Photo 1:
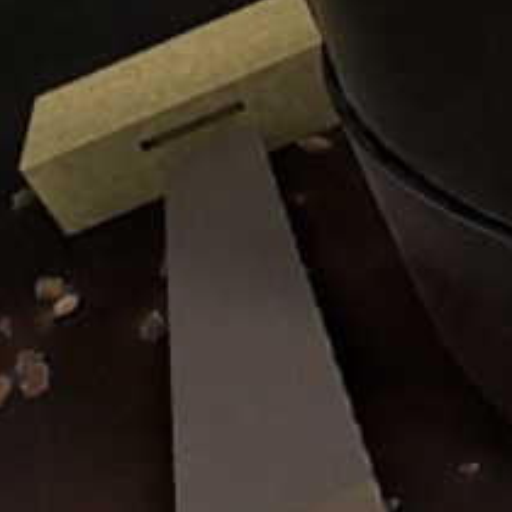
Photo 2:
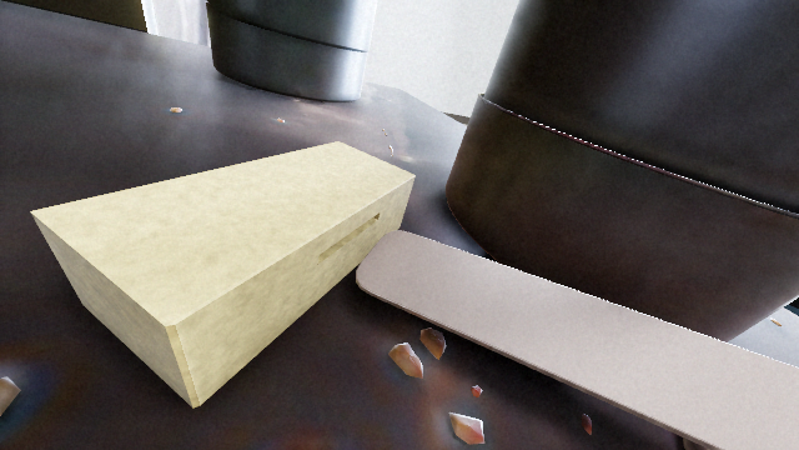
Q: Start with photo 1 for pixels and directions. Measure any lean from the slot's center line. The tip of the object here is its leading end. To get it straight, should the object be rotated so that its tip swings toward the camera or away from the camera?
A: Toward the camera

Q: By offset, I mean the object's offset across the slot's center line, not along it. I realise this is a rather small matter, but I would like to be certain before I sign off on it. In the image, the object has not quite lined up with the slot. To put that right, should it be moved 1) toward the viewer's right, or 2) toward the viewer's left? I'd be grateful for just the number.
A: 2

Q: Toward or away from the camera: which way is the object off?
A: Away from the camera

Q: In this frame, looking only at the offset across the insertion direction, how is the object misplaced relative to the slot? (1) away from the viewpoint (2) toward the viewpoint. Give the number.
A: 1

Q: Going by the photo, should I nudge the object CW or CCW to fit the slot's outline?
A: Nudge it 8° CW.

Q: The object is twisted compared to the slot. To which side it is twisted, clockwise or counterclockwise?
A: Counterclockwise

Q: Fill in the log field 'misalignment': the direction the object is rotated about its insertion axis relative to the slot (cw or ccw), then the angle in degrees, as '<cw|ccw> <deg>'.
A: ccw 8
